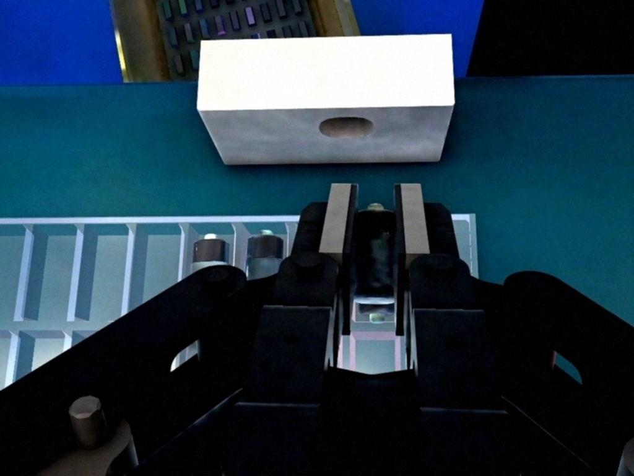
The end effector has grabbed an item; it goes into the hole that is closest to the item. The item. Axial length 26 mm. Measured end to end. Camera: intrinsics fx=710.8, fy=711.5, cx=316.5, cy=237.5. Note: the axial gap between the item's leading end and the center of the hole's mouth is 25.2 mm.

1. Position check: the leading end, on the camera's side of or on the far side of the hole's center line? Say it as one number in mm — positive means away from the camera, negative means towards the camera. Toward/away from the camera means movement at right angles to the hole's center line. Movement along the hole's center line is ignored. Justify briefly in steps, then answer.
Leading end at (375, 205), hole at (346, 127)
Gap along the axis ≈ 25.2 mm
Pushed straight in, it lands at (374, 121)
Its miss has a component of 6.4 px towards the camera
Scale that way ≈ 1.51 px/mm
Offset = 6.4 / 1.51 = 4.2 mm
=> -4.2
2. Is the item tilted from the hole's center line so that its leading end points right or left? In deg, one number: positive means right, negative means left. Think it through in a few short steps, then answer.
Leading end at (375, 205)
20 mm back along its center line: (374, 276)
If it were straight, that would be at (376, 276)
The difference has a component of 1.6 px left
At about 3.78 px/mm, that's 1.6 / 3.78 = 0.4 mm
Its back end leans asin(0.4 / 20) = 1° that way, so its leading end points right
=> 1
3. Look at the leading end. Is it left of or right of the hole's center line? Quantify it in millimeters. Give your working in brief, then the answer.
Leading end at (375, 205), hole at (346, 127)
Gap along the axis ≈ 25.2 mm
Pushed straight in, it lands at (374, 121)
Its miss has a component of 27.9 px right
Scale that way ≈ 3.5 px/mm
Offset = 27.9 / 3.5 = 8.0 mm
=> 8.0 mm right
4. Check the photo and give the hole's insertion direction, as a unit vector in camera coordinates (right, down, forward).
[0.01, -0.96, 0.28]
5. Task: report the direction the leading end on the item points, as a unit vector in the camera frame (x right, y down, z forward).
[0.03, -0.96, 0.28]
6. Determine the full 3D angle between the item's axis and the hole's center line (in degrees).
1
